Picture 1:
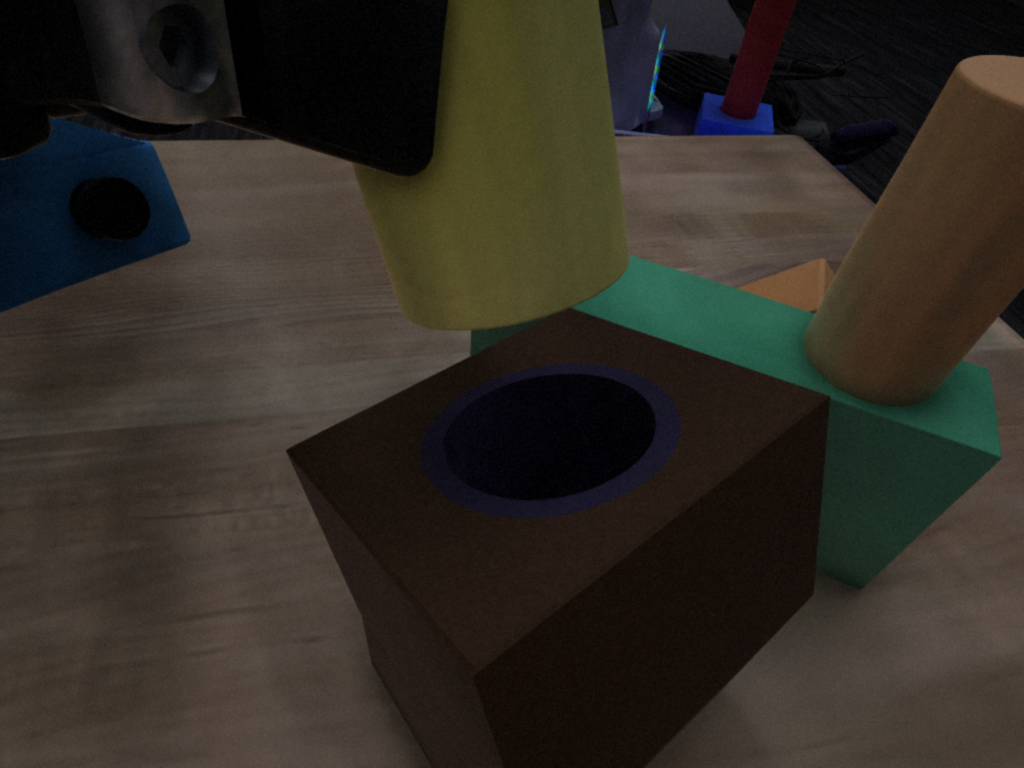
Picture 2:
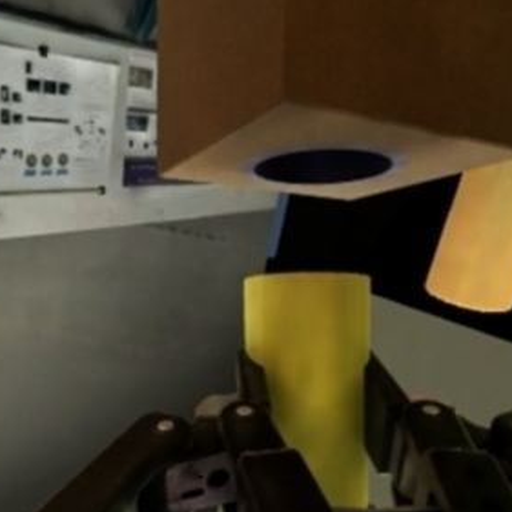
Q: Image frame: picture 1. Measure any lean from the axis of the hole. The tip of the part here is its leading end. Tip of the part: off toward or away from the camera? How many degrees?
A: Toward, 2°
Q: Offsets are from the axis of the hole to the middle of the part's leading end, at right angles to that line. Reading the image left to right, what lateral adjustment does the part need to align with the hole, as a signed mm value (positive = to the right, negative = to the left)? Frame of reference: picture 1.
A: +1.0 mm
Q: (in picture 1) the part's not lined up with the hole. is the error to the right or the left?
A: to the left
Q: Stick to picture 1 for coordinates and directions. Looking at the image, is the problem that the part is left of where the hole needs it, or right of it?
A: It's left of it.
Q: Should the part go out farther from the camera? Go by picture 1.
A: Yes
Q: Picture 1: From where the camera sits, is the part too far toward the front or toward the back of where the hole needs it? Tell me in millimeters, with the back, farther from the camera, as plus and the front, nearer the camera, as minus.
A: -3.6 mm
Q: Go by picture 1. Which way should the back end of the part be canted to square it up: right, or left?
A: It should be canted right.
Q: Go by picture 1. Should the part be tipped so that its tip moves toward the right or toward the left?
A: Its tip should move toward the left.
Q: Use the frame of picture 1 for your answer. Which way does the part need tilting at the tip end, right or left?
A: Left
